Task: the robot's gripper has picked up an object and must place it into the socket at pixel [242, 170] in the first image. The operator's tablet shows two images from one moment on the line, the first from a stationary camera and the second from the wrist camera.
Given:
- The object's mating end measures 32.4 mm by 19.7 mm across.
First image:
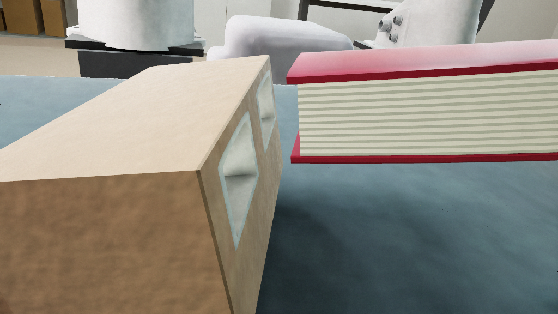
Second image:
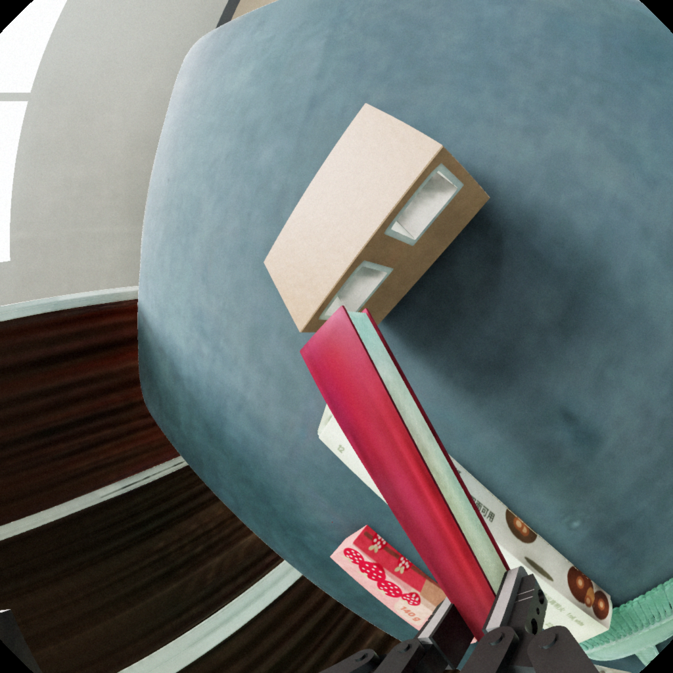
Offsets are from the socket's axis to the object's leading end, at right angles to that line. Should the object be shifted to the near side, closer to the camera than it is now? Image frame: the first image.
No
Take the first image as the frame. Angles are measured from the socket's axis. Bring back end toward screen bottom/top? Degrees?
Toward screen top, 3°
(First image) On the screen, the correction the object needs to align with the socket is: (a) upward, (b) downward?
(b) downward
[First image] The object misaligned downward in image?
No
